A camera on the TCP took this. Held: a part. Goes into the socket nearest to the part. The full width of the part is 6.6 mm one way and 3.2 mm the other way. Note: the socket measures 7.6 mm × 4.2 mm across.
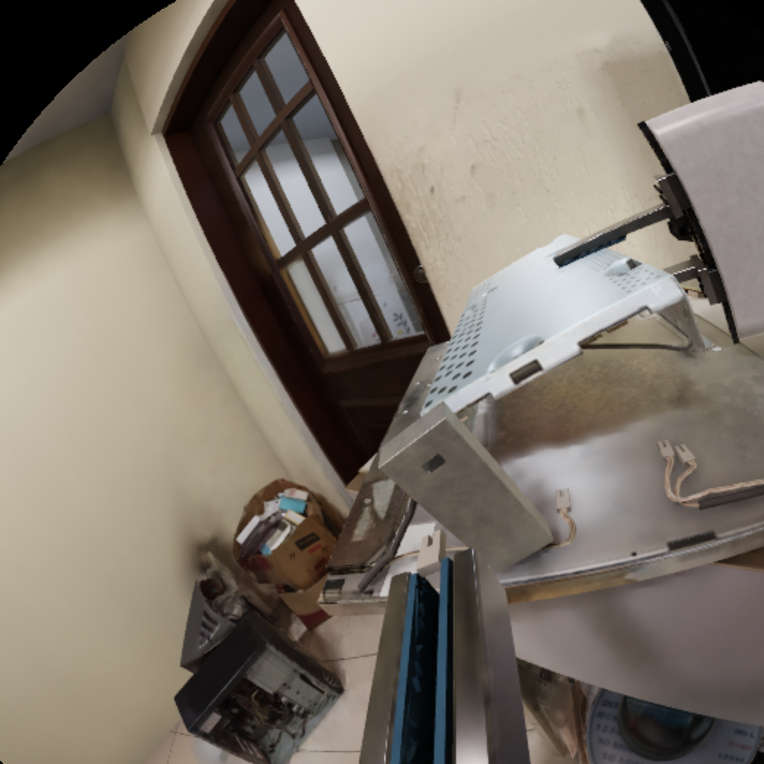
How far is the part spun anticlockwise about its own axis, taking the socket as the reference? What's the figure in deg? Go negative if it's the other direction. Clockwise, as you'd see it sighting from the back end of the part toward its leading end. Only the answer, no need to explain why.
-7

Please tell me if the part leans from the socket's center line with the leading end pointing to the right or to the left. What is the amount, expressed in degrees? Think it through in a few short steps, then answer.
Leading end at (434, 536)
10 mm back along its center line: (431, 561)
If it were straight, that would be at (435, 564)
The difference has a component of 4.3 px to the left
At about 3.99 px/mm, that's 4.3 / 3.99 = 1.1 mm
Its back end leans asin(1.1 / 10) = 6° that way, so its leading end points to the right
Answer: right, 6°

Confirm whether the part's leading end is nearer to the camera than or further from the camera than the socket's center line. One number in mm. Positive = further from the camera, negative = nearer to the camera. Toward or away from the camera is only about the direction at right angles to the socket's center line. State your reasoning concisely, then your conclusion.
Leading end at (434, 536), socket at (433, 464)
Gap along the axis ≈ 28.0 mm
Pushed straight in, it lands at (431, 477)
Its miss has a component of 13.4 px further from the camera
Scale that way ≈ 2.53 px/mm
Offset = 13.4 / 2.53 = 5.3 mm
Answer: +5.3

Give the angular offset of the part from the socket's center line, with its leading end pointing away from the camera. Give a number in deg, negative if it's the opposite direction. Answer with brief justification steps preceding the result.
If it were straight, the part would be seen about 44° from end-on
It's seen about 38° from end-on
Its back end leans 44 - 38 = 6° nearer to the camera, so its leading end points further from the camera
Answer: +6

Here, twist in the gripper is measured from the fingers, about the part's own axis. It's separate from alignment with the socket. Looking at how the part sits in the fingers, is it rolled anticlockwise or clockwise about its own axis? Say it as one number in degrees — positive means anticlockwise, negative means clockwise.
+3
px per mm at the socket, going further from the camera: 2.6
